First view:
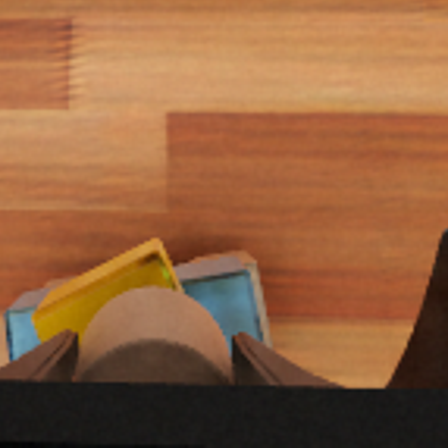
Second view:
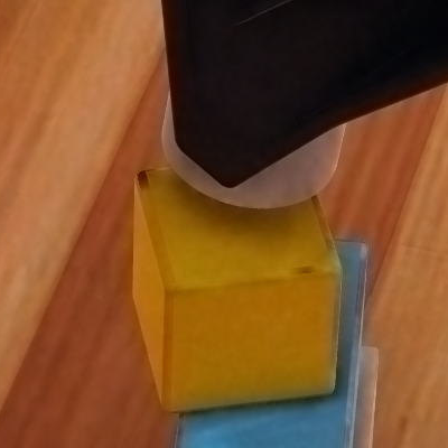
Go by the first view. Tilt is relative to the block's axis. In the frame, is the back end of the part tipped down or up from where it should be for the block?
down
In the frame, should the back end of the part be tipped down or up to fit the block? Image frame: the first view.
up
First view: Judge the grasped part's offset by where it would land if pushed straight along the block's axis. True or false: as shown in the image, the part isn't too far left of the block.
True
